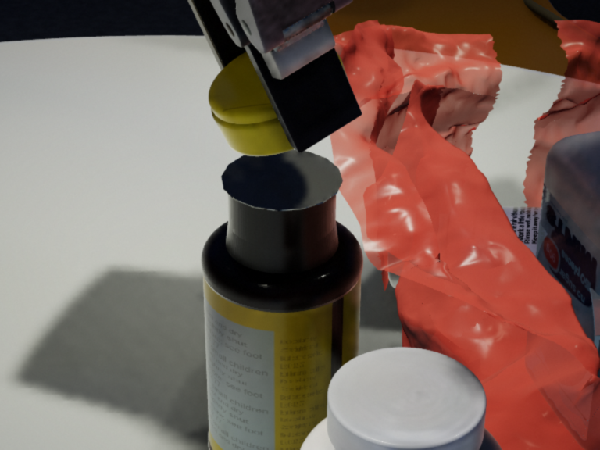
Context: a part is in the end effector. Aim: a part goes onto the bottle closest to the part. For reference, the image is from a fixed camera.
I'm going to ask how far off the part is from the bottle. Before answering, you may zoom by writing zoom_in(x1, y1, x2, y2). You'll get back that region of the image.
zoom_in(130, 0, 410, 280)
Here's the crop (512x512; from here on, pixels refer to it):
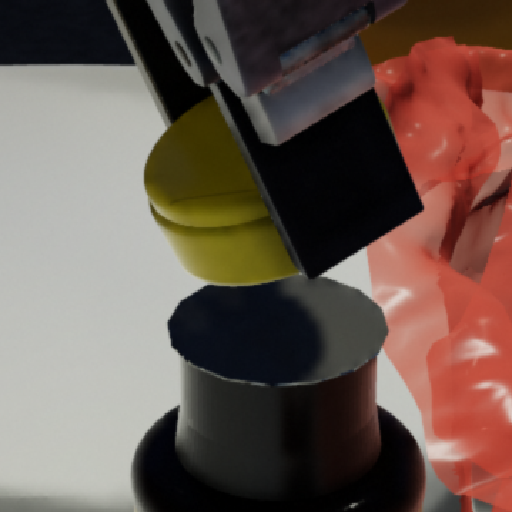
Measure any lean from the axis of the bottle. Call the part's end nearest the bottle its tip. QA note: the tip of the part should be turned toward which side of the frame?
Left
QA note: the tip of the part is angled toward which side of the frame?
Right
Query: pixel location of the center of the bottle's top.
(277, 326)
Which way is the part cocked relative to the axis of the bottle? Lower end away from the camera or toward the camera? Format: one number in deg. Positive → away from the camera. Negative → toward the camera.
+4
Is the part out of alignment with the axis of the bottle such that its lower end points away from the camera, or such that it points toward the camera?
Away
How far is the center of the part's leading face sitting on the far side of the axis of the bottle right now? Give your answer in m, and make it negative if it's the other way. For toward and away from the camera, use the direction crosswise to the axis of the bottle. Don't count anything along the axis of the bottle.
+0.0038
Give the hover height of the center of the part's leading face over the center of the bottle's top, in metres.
0.0195 m
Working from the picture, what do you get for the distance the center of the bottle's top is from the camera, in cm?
43.0 cm
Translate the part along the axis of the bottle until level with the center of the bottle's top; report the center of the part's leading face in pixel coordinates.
(290, 314)
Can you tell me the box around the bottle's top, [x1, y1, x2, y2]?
[168, 272, 387, 383]
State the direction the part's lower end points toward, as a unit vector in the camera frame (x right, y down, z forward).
[0.35, 0.76, 0.55]
